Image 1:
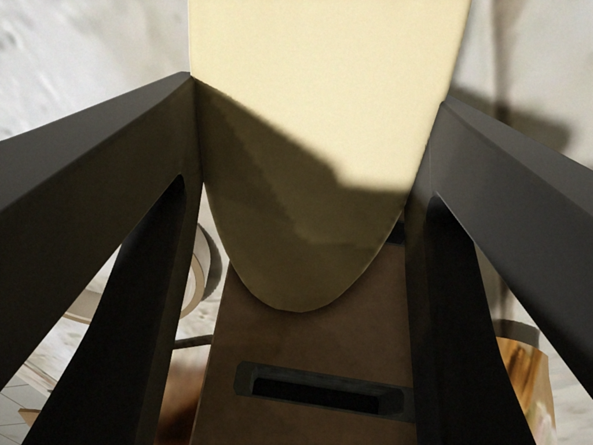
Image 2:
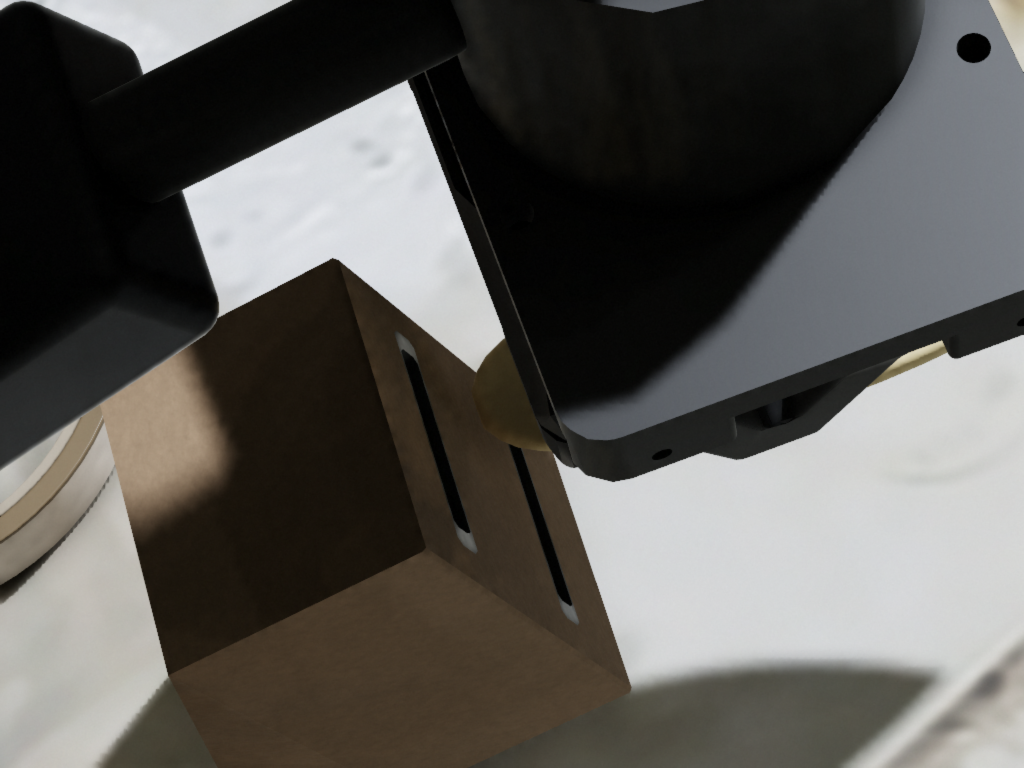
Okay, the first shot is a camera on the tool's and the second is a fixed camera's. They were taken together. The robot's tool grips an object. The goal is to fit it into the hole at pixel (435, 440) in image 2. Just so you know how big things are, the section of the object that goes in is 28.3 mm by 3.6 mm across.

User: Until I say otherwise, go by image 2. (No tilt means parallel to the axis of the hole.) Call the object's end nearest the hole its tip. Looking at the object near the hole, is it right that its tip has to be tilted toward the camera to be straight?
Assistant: No
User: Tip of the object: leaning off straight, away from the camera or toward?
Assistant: Toward
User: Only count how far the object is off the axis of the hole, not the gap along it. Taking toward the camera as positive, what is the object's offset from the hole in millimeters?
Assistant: -18 mm
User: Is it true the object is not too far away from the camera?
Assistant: No
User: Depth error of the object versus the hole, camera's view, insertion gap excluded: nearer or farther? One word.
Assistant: farther
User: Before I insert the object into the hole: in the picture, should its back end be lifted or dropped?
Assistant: Lifted
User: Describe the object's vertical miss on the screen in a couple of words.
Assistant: Too far up
